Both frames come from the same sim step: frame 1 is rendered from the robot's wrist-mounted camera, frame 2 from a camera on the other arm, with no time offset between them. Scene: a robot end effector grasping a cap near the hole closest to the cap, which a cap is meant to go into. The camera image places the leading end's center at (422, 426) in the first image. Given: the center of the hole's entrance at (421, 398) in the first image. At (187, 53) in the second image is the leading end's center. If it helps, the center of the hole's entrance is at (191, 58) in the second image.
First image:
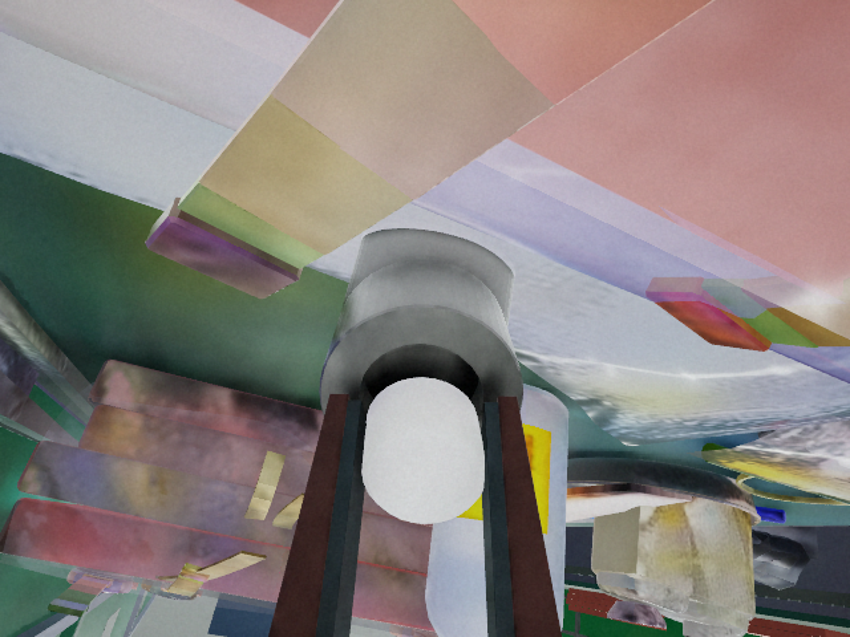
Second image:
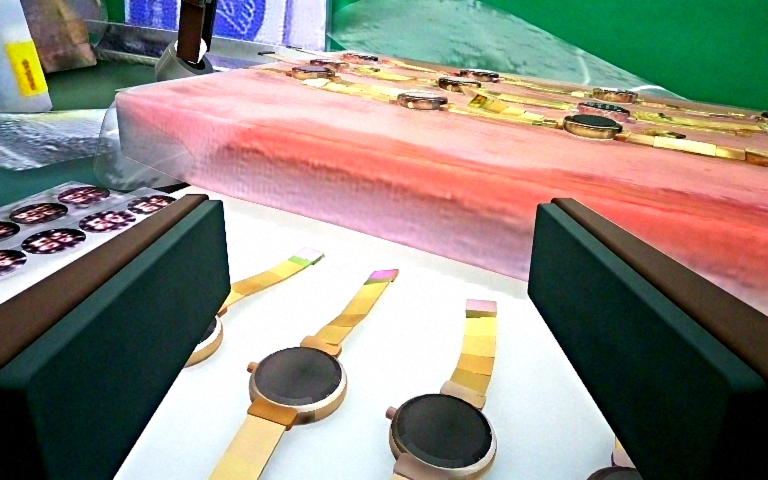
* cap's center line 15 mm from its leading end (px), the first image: (420, 465)
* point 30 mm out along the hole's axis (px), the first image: (421, 483)
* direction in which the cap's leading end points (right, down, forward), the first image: [0.02, -0.41, 0.91]
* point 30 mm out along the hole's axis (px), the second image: (206, 37)
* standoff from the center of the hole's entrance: 2.0 mm
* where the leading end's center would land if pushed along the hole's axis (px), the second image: (186, 54)
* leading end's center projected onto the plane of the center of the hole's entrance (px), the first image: (422, 421)
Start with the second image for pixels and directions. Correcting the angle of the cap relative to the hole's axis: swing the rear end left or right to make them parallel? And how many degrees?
left, 1 deg
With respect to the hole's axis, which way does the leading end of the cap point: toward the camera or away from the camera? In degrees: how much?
toward, 1 deg
